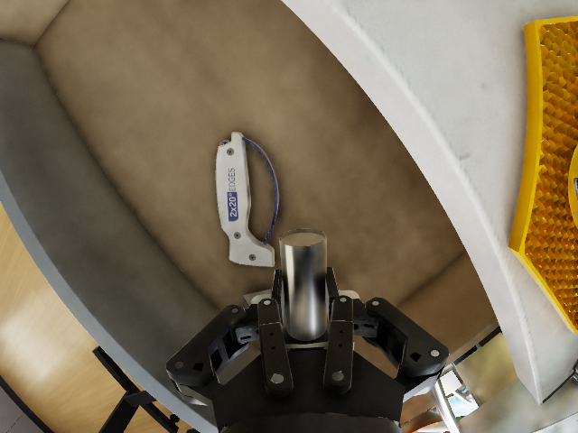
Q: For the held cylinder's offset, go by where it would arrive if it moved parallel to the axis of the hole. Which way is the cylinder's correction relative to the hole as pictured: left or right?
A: Left

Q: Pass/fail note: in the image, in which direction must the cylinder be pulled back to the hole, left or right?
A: Left

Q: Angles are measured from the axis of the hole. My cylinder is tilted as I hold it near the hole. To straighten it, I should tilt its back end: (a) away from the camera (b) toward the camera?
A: a

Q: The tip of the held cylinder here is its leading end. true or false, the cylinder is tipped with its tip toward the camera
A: false
